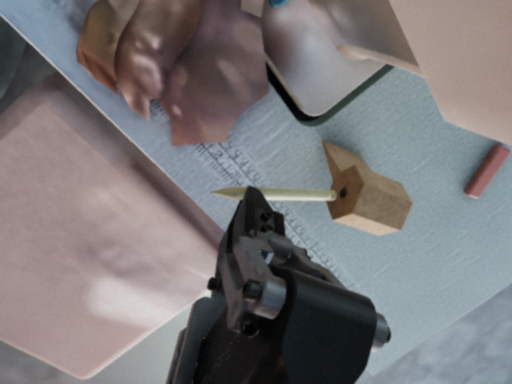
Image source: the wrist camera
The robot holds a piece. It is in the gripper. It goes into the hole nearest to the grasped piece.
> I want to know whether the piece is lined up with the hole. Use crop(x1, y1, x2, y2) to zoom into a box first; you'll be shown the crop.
crop(290, 160, 390, 260)
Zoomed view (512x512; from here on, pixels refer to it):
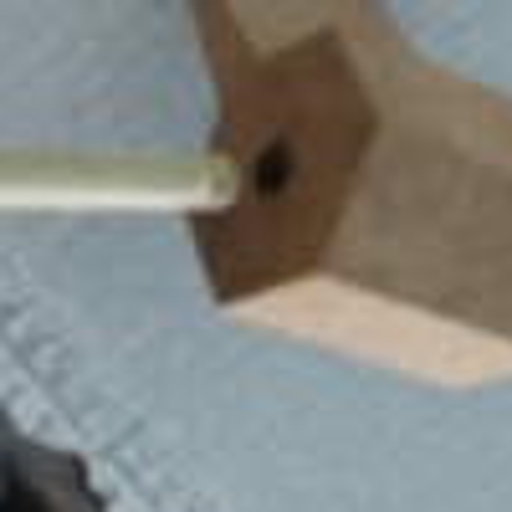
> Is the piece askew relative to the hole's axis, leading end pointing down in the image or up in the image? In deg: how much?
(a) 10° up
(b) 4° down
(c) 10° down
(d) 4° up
a
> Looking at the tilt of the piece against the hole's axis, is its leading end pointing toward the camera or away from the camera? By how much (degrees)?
25° away
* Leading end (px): (217, 181)
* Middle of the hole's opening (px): (273, 166)
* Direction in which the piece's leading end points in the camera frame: [0.72, 0.02, 0.70]
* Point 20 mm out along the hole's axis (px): (160, 124)
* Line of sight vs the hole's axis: 56°
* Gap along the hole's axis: 8.1 mm
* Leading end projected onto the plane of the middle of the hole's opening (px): (263, 197)
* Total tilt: 27°
